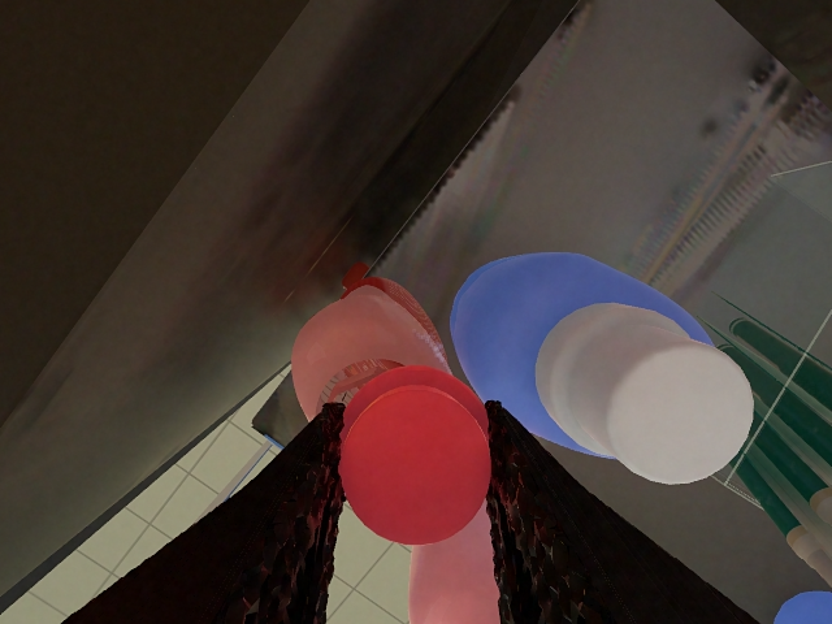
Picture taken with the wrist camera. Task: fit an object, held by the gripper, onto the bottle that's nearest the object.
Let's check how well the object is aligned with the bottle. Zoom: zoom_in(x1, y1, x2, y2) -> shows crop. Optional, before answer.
zoom_in(250, 284, 590, 624)
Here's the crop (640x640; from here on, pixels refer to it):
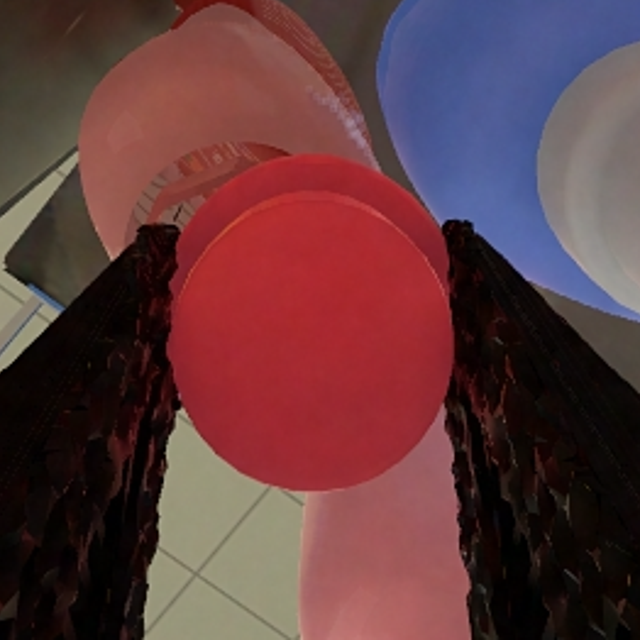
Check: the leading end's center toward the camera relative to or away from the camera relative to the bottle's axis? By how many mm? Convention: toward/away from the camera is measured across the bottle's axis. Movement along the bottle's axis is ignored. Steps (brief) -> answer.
Leading end at (311, 292), bottle at (234, 278)
Gap along the axis ≈ 4.8 mm
Pushed straight on, it lands at (310, 277)
Its miss has a component of 7.1 px toward the camera
Scale that way ≈ 6.95 px/mm
Offset = 7.1 / 6.95 = 1.0 mm
Answer: toward, 1.0 mm
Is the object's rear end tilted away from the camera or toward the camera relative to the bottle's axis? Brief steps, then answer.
If it were straight, the object would be seen about 24° from end-on
It's seen about 10° from end-on
Its rear end leans 24 - 10 = 14° toward the camera, so its leading end points away from the camera
Answer: toward
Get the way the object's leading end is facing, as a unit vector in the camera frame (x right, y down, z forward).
[-0.01, 0.12, 0.99]
